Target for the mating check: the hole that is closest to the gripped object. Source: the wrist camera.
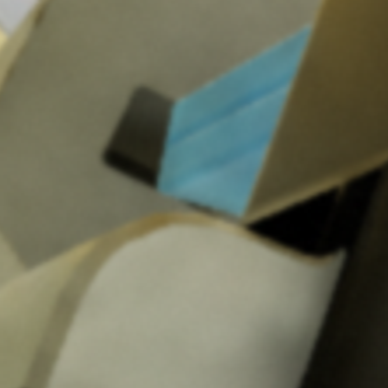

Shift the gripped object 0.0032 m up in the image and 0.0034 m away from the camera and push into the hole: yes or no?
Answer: No. Tilt the gripped object's back end 10° towards the camera, pivoting on its leading end. Twist it 12° clockwise, as seen from its back end. Then make that move, and push it straight in.
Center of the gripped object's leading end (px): (232, 167)
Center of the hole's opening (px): (179, 152)
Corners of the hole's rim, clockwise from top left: (137, 82), (257, 143), (221, 221), (99, 160)
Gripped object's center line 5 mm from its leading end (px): (258, 155)
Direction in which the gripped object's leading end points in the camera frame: [-0.52, 0.32, 0.79]
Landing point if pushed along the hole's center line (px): (161, 195)
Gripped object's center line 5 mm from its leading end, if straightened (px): (250, 160)
